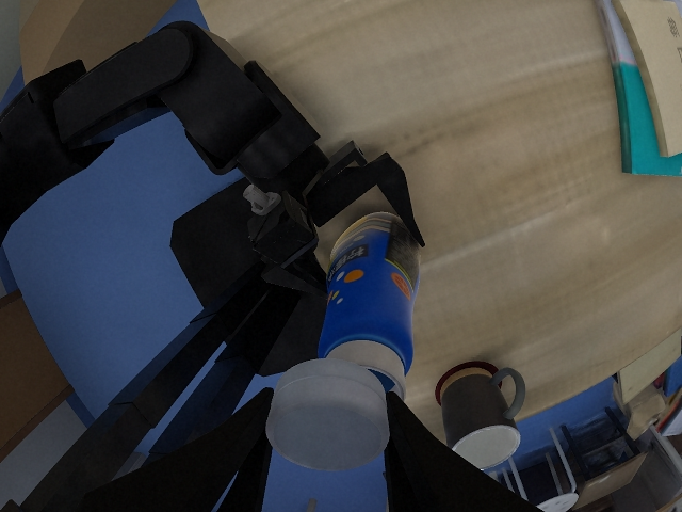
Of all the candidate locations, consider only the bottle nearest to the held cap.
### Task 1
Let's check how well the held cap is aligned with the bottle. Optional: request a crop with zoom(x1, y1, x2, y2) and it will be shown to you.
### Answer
zoom(230, 272, 470, 512)
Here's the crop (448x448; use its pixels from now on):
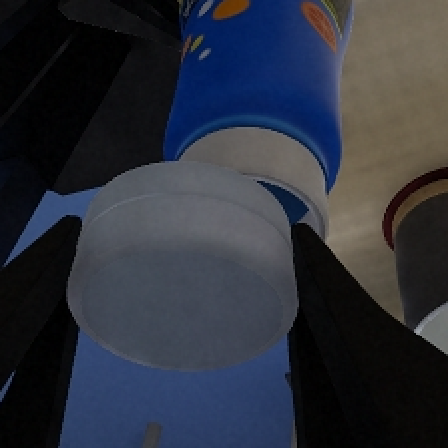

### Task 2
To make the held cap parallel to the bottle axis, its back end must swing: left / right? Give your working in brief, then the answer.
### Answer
Leading end at (186, 239)
20 mm back along its center line: (180, 316)
If it were straight, that would be at (168, 315)
The difference has a component of 12.7 px right
At about 5.8 px/mm, that's 12.7 / 5.8 = 2.2 mm
Its back end leans asin(2.2 / 20) = 6° that way, so its leading end points left
Final answer: Left
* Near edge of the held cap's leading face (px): (196, 159)
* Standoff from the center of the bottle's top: 5.3 mm
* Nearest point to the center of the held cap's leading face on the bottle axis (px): (241, 252)
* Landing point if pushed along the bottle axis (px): (190, 221)
